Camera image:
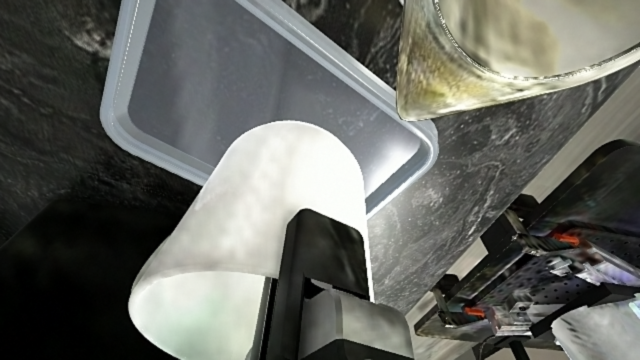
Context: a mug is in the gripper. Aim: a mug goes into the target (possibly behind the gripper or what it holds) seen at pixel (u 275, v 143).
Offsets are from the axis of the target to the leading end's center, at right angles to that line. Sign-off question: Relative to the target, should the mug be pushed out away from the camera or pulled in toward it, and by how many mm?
Out away from the camera, 10 mm
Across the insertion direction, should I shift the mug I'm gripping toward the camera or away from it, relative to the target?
I should shift it away from the camera.
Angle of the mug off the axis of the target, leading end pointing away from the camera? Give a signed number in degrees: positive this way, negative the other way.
1
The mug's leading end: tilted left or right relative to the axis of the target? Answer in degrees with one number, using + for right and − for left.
4
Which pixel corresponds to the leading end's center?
(295,174)
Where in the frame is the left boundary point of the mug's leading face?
(235,160)
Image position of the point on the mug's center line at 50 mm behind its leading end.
(278,243)
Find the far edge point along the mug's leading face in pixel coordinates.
(286,215)
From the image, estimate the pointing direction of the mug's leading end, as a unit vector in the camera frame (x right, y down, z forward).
[0.07, -0.61, 0.79]
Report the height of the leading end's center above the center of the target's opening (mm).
43 mm
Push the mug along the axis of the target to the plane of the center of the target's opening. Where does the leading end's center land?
(299,136)
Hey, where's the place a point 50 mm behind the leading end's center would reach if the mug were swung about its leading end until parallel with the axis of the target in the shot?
(286,245)
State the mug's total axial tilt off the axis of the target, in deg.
4°
